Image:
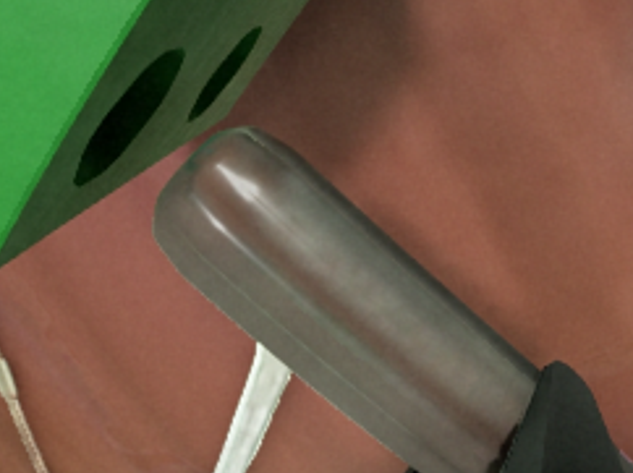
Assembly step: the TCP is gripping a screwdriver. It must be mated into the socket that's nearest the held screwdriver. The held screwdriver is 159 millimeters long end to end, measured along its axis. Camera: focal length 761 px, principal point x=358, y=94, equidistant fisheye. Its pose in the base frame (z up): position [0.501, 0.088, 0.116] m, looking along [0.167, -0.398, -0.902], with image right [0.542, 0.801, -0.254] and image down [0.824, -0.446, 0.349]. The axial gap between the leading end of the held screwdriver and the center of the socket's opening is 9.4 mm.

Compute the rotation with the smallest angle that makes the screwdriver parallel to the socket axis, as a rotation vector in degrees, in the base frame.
[-2, 4, 4]
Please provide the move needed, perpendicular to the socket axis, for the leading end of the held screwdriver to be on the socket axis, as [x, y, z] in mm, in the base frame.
[0.0, 0.0, -0.6]
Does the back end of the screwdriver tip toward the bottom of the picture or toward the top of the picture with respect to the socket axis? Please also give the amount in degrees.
6° down
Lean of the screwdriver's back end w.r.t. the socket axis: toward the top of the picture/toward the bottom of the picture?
down
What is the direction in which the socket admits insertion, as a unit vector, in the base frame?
[-0.93, -0.37, 0.00]
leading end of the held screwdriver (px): x=187, y=165
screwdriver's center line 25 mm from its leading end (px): x=340, y=303
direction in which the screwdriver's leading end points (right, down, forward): [-0.74, -0.67, 0.03]
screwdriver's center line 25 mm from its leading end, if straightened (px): x=352, y=287
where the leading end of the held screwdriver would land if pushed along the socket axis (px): x=128, y=118
